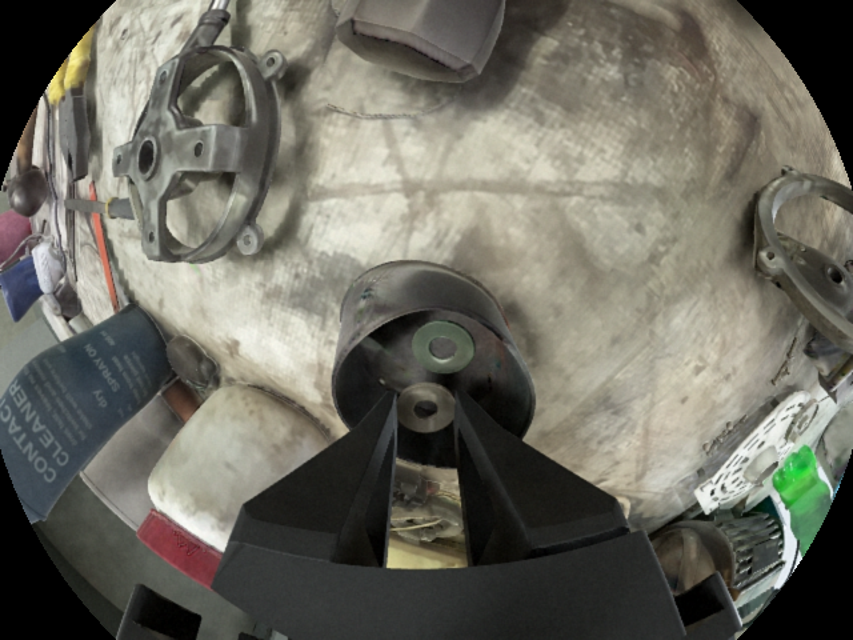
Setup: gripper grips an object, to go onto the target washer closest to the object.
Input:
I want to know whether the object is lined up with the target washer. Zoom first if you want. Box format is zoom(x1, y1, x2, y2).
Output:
zoom(360, 280, 520, 440)
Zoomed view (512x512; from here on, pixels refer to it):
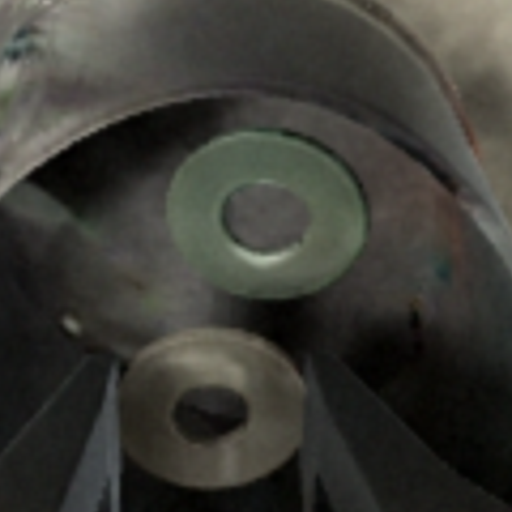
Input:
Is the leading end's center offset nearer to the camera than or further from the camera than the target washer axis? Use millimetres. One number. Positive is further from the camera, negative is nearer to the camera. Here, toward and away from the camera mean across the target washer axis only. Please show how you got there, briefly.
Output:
Leading end at (210, 406), target washer at (266, 221)
Gap along the axis ≈ 21.4 mm
Pushed straight on, it lands at (234, 295)
Its miss has a component of 79.1 px further from the camera
Scale that way ≈ 5.97 px/mm
Offset = 79.1 / 5.97 = 13.2 mm
So: 13.2
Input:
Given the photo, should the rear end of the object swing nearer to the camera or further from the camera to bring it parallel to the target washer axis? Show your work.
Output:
Leading end at (210, 406)
10 mm back along its center line: (212, 461)
If it were straight, that would be at (197, 468)
The difference has a component of 8.6 px nearer to the camera
At about 5.67 px/mm, that's 8.6 / 5.67 = 1.5 mm
Its rear end leans asin(1.5 / 10) = 9° that way, so its leading end points further from the camera
So: further
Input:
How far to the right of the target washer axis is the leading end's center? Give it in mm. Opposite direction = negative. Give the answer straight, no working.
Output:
-2.4
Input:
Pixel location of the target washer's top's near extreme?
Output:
(284, 133)
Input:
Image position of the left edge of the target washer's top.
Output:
(165, 201)
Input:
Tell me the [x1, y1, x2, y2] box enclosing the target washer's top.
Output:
[165, 131, 369, 301]
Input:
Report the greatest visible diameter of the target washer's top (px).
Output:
204
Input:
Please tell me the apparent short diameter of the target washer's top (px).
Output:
167
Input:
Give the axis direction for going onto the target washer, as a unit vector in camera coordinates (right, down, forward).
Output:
[0.15, -0.49, 0.86]
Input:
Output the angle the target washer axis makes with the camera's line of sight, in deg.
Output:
35
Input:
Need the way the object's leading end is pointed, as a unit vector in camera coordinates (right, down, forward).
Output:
[-0.02, -0.37, 0.93]
